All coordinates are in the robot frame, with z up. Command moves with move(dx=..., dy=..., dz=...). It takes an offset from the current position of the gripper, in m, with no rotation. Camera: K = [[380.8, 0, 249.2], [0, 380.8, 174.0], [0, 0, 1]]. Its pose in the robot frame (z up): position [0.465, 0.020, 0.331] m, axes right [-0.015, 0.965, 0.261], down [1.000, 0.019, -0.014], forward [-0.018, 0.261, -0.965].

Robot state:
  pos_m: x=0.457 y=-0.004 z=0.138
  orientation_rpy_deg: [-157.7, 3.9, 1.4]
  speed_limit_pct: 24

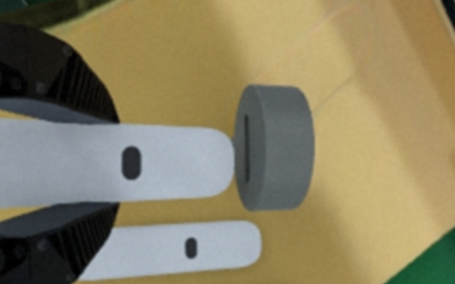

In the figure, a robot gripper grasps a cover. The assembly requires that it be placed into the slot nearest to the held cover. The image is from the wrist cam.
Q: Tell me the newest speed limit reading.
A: 24%
